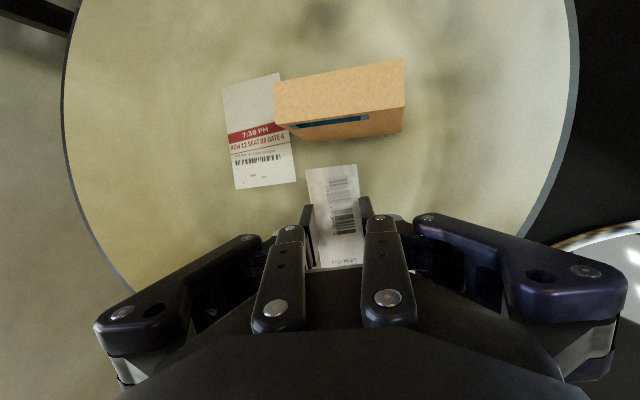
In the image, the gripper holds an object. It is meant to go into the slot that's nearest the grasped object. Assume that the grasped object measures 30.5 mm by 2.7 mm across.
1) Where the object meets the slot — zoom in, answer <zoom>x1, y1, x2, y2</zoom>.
<zoom>180, 90, 400, 310</zoom>
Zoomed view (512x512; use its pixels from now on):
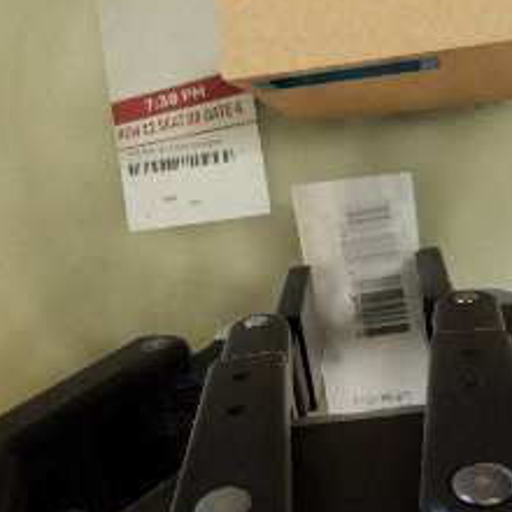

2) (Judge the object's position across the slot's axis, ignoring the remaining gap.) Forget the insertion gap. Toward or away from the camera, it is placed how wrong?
Too far away from the camera

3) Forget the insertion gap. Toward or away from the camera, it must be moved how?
Toward the camera

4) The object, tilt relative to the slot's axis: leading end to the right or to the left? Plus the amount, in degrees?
4 degrees left

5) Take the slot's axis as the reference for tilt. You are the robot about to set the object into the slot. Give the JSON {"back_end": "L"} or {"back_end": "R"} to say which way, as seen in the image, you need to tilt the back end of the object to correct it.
{"back_end": "L"}

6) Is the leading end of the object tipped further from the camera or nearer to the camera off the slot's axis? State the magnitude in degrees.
6 degrees nearer

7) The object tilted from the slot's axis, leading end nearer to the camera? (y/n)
Yes

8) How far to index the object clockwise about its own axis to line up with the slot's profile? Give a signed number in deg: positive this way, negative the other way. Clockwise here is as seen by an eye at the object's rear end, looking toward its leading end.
-10

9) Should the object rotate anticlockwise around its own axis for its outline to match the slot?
Yes

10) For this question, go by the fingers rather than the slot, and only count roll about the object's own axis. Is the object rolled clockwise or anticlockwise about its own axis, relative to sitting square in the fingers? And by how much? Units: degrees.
2 degrees anticlockwise
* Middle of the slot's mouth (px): (344, 75)
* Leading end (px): (350, 177)
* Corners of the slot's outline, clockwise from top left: (266, 80), (419, 59), (424, 69), (278, 88)
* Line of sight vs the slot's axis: 75 degrees
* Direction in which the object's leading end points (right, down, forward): [-0.13, -0.98, -0.12]
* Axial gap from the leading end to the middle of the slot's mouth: 23.0 mm
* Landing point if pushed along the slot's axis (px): (345, 85)
